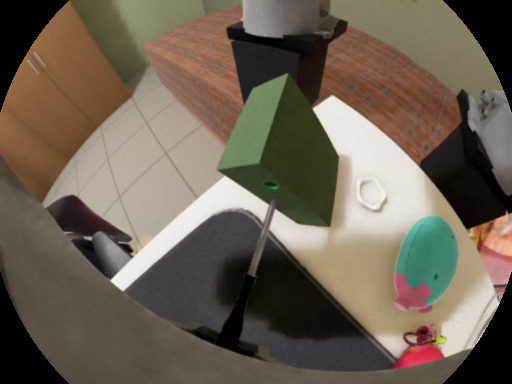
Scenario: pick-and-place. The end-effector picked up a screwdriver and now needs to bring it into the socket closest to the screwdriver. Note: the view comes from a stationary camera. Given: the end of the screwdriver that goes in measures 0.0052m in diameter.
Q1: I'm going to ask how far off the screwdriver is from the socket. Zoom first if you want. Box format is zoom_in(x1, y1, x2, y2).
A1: zoom_in(220, 160, 330, 270)
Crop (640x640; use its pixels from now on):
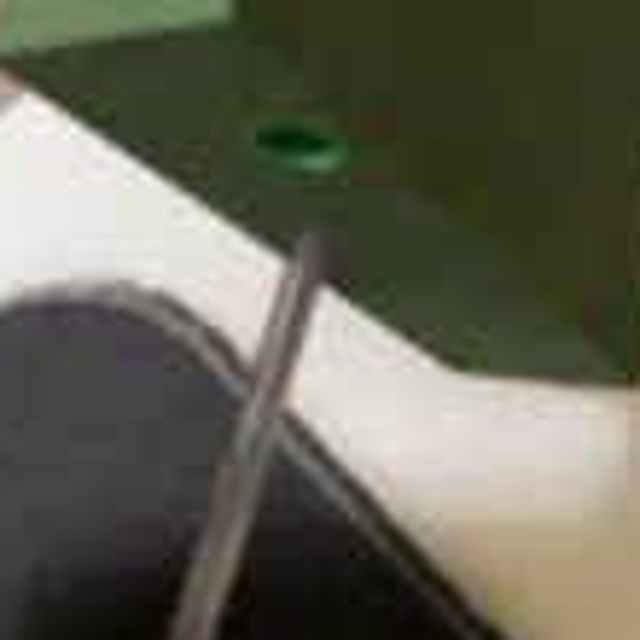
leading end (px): (318, 220)
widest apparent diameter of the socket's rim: 91 px
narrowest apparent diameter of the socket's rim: 34 px
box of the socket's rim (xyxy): [253, 126, 341, 167]
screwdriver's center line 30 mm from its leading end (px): (204, 593)
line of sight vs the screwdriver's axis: 73°
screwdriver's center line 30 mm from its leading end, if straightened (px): (213, 596)
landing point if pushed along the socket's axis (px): (328, 183)
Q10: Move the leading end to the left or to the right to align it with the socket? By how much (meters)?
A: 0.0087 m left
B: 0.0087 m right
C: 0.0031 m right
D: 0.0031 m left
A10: D
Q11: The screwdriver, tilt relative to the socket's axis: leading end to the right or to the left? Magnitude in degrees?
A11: right, 1°
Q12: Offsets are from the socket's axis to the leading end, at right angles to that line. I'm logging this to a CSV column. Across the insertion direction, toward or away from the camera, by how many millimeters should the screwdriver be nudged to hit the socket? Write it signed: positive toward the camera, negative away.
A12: 5.6
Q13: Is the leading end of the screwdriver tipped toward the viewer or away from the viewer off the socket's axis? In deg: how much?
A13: toward, 2°
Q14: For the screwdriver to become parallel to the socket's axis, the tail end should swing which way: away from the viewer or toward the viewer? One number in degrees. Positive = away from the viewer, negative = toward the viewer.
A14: -2
